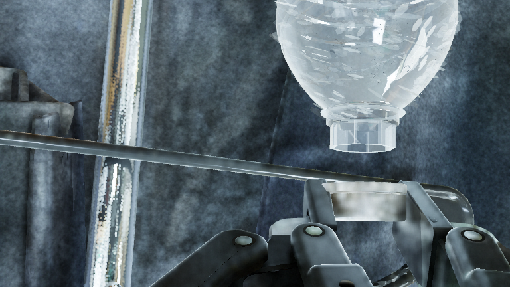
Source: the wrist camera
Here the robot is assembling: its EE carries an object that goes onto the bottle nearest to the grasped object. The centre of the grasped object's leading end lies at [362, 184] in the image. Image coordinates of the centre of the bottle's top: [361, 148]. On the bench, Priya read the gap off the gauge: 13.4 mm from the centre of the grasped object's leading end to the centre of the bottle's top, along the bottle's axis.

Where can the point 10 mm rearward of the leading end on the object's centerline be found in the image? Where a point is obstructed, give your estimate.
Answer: [363, 214]
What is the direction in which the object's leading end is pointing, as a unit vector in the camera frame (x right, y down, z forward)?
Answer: [0.02, -0.99, 0.15]
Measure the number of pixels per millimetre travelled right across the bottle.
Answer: 2.9
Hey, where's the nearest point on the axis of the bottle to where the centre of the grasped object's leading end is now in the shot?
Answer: [361, 186]
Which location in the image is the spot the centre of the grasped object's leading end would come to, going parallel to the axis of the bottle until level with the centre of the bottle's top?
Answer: [363, 145]
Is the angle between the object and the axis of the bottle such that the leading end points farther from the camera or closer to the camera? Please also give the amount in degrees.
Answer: 0°
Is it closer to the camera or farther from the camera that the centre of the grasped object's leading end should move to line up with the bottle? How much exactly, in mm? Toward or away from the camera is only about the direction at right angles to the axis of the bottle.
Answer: Can't tell exactly from this view: somewhere between 0 mm and 10 mm farther. I'd look again from closer, or from another side.
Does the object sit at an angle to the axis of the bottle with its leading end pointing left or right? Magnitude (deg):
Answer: 1° left
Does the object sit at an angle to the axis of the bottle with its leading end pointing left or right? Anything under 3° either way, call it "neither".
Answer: neither
